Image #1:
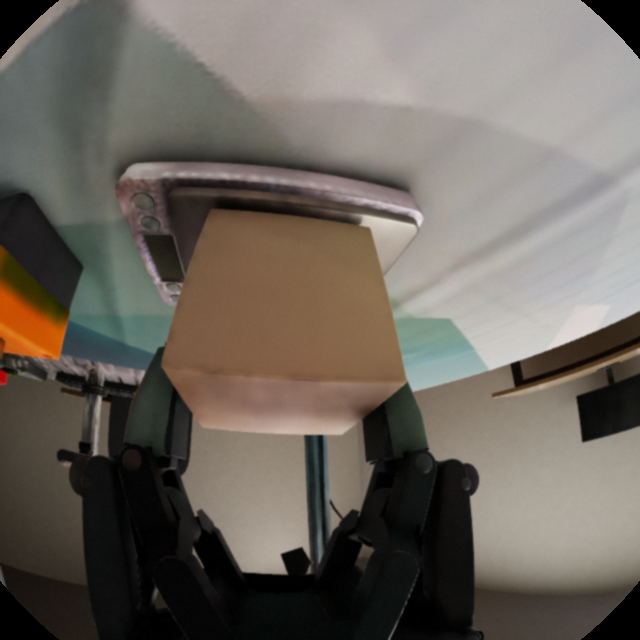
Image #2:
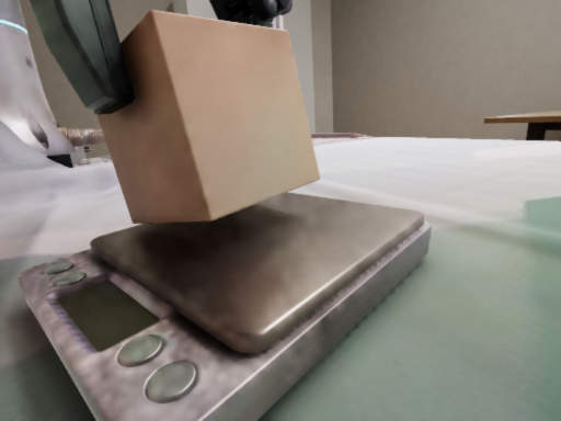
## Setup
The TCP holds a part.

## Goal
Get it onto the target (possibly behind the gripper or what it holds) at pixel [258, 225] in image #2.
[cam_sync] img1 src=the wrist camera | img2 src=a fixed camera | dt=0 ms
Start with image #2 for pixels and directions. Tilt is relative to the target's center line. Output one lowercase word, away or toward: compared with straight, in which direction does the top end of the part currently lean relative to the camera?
away
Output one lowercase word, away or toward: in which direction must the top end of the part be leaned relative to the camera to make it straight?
toward
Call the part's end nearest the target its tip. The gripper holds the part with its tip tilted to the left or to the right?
The tip is tilted to the right.
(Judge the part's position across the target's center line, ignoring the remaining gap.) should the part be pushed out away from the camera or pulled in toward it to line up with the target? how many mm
pulled in toward the camera, 12 mm
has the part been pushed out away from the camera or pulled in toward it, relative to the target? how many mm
pushed out away from the camera, 12 mm
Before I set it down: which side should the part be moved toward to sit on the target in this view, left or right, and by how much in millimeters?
Right, 12 millimeters
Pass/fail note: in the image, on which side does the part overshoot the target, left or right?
Left
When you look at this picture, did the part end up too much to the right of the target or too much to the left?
left
